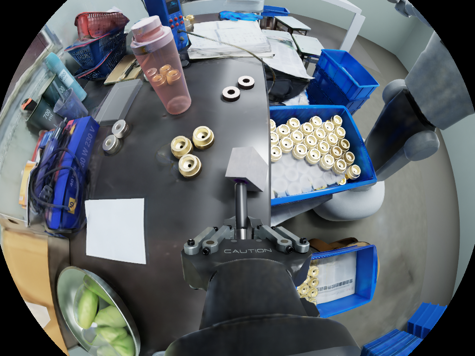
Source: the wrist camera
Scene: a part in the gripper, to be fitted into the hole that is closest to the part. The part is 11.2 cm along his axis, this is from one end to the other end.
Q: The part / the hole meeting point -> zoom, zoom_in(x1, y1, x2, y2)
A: zoom_in(210, 140, 310, 240)
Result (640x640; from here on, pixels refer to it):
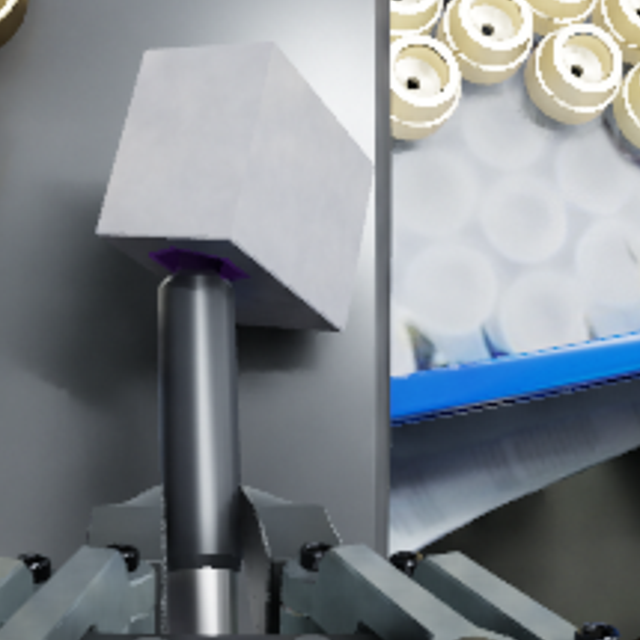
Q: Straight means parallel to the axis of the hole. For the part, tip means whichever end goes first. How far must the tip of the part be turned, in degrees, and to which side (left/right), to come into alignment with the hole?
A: 13 degrees, right
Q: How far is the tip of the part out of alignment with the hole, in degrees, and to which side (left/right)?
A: 13 degrees, left
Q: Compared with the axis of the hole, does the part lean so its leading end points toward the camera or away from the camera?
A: away
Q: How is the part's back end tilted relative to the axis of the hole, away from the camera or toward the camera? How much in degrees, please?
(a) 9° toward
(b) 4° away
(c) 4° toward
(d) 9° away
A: a
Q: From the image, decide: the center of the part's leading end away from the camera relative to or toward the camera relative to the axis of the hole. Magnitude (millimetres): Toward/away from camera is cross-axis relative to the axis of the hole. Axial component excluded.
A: Hard to tell from this view: somewhere between 2 mm toward and 8 mm away. I'd look again from closer, or from another side.
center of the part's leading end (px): (195, 280)
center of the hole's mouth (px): (198, 265)
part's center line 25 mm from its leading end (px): (198, 385)
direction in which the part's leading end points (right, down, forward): [-0.01, -0.90, 0.44]
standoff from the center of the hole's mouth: 3 mm
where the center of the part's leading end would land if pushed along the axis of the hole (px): (198, 268)
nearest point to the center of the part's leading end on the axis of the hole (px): (195, 277)
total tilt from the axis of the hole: 16°
